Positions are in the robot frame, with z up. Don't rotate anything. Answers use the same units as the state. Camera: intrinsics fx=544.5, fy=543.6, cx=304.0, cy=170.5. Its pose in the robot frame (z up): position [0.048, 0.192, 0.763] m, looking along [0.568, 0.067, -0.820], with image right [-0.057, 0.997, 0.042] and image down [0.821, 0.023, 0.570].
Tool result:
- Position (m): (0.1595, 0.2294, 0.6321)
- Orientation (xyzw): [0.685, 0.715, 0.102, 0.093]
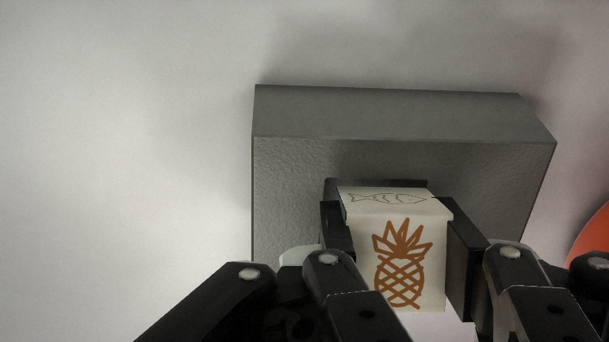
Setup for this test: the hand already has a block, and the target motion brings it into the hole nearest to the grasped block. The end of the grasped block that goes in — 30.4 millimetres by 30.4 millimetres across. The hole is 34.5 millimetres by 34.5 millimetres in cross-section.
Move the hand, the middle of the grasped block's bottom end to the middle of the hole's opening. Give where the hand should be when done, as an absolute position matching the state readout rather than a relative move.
(0.1601, 0.2276, 0.6256)
